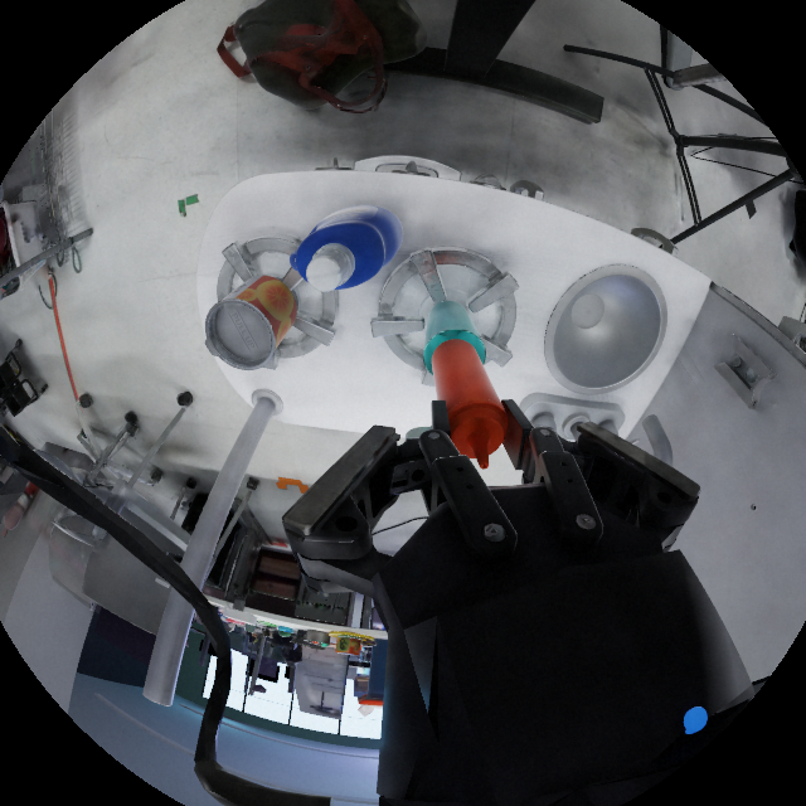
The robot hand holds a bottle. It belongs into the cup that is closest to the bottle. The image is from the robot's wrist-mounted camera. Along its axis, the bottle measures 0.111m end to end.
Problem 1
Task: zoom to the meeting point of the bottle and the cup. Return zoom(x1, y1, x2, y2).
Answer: zoom(280, 270, 570, 560)
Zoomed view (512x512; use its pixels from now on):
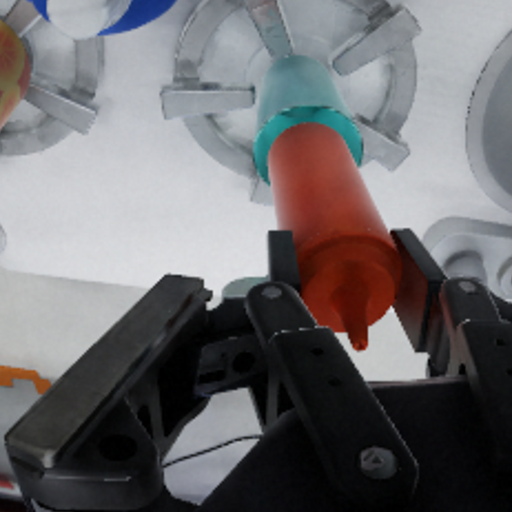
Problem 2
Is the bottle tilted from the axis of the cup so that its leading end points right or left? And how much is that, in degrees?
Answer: left, 4°
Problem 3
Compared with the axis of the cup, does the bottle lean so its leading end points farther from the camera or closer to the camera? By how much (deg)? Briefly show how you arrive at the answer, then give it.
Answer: If it were straight, the bottle would be seen about 33° from end-on
It's seen about 26° from end-on
Its rear end leans 33 - 26 = 7° closer to the camera, so its leading end points farther from the camera
So: farther, 7°
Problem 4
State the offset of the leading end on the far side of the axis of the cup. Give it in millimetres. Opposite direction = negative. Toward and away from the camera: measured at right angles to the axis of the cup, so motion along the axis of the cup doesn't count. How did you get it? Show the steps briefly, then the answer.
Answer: Leading end at [308, 160], cup at [308, 154]
Gap along the axis ≈ 4.7 mm
Pushed straight in, it lands at [307, 154]
Its miss has a component of 0.6 px farther from the camera
Scale that way ≈ 1.99 px/mm
Offset = 0.6 / 1.99 = 0.3 mm
So: 0.3
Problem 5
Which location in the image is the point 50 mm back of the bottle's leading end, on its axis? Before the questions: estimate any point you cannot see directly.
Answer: [328, 221]
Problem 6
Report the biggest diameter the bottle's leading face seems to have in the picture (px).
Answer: 82 px
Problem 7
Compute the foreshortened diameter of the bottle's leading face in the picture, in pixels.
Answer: 74 px
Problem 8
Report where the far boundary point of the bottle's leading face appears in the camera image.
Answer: [314, 196]
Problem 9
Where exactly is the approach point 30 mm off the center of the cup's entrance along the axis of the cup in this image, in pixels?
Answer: [314, 195]
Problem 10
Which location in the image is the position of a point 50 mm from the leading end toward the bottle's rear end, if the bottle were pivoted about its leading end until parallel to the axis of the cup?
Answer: [320, 239]
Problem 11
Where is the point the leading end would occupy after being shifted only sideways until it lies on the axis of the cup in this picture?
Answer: [309, 160]
